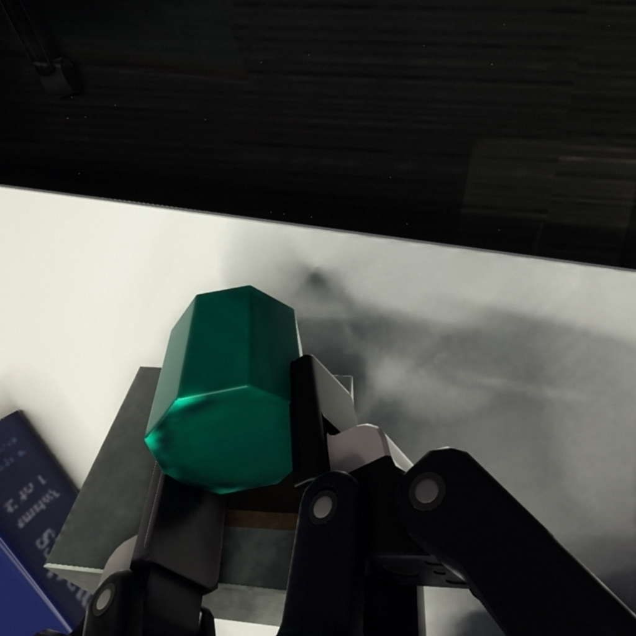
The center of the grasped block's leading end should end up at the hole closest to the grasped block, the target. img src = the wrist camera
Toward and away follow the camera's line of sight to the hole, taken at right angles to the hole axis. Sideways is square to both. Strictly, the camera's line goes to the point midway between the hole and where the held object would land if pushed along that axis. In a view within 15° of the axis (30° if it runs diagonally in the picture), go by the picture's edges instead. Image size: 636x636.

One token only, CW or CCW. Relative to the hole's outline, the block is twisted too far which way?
CCW
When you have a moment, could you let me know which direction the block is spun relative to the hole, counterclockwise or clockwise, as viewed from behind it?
Counterclockwise
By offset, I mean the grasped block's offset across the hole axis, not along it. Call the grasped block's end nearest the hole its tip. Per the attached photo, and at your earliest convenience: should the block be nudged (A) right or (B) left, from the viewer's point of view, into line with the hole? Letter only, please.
A
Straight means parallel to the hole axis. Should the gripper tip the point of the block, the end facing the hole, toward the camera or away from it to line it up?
Away from it
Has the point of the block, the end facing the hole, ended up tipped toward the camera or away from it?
Toward the camera
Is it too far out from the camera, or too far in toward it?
Too far in toward the camera, 1.7 mm.
